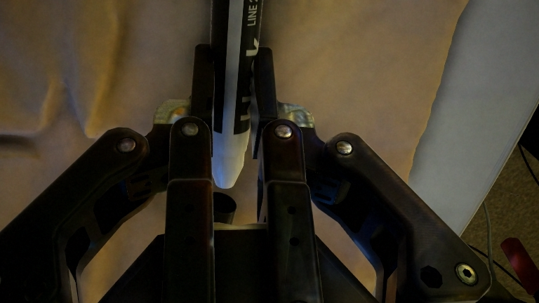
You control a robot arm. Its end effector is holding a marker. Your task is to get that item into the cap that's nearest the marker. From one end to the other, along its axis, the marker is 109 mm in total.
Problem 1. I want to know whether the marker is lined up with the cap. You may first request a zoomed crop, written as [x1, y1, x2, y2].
[120, 60, 310, 250]
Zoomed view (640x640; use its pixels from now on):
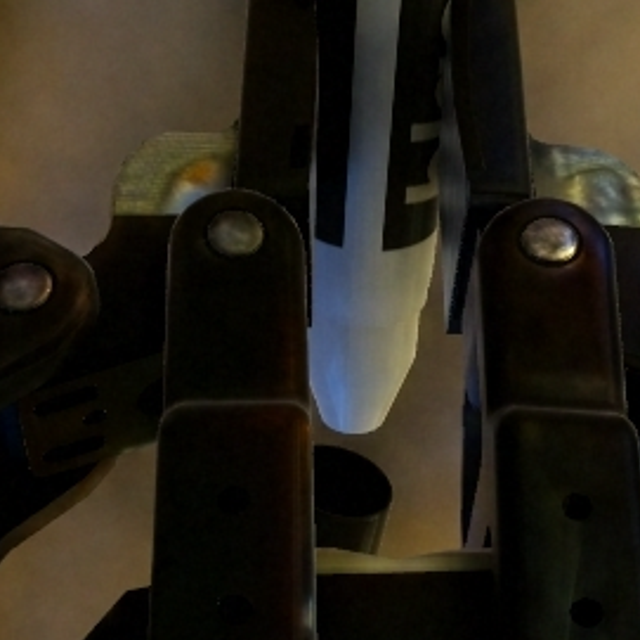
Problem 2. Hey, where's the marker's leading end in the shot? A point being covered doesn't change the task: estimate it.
(352, 414)
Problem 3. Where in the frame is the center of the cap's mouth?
(337, 480)
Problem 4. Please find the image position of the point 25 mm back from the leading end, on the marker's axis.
(364, 242)
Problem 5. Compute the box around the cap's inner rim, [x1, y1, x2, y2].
[284, 446, 389, 516]
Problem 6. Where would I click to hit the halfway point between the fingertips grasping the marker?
(376, 12)
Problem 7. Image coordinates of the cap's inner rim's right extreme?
(389, 498)
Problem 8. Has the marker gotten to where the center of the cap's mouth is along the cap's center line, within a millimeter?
no
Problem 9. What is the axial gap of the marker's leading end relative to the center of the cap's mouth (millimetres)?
15
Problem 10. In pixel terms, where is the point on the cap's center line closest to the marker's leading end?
(368, 392)
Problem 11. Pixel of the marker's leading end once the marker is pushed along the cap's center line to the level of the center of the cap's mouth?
(321, 504)
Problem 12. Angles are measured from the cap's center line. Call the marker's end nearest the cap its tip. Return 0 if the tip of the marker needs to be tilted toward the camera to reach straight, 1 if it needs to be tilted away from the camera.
0
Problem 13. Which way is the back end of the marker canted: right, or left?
It's canted left.
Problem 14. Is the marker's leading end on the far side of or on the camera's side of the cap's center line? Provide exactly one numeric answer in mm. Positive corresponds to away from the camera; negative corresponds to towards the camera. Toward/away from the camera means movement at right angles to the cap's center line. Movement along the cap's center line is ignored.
-6
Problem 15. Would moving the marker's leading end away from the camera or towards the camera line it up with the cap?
away
